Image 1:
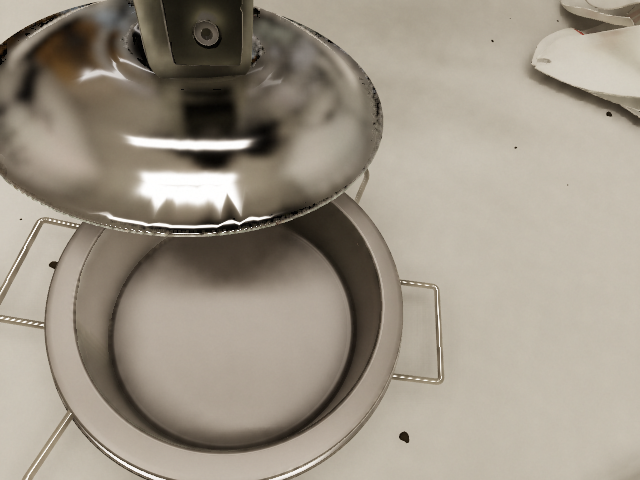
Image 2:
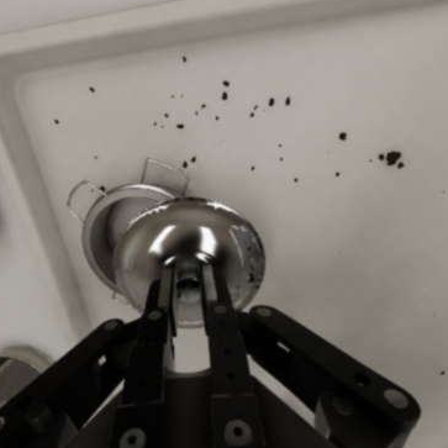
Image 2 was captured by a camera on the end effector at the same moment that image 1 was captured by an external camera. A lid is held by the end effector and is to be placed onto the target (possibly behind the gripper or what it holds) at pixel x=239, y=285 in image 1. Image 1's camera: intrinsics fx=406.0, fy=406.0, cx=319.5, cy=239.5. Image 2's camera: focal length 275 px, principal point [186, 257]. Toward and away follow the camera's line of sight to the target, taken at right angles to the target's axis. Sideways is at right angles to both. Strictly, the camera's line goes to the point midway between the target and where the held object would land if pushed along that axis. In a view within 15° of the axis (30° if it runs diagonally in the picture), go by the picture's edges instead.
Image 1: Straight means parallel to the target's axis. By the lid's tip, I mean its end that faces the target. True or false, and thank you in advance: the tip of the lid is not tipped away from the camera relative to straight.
True
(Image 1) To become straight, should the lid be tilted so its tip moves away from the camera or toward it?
It should be tilted so its tip moves away from the camera.
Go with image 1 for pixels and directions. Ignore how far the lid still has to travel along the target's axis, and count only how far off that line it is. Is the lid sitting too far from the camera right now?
Yes
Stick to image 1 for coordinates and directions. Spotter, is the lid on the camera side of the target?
No
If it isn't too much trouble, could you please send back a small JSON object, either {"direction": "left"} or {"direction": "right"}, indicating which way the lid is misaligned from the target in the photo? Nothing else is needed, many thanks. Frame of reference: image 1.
{"direction": "left"}
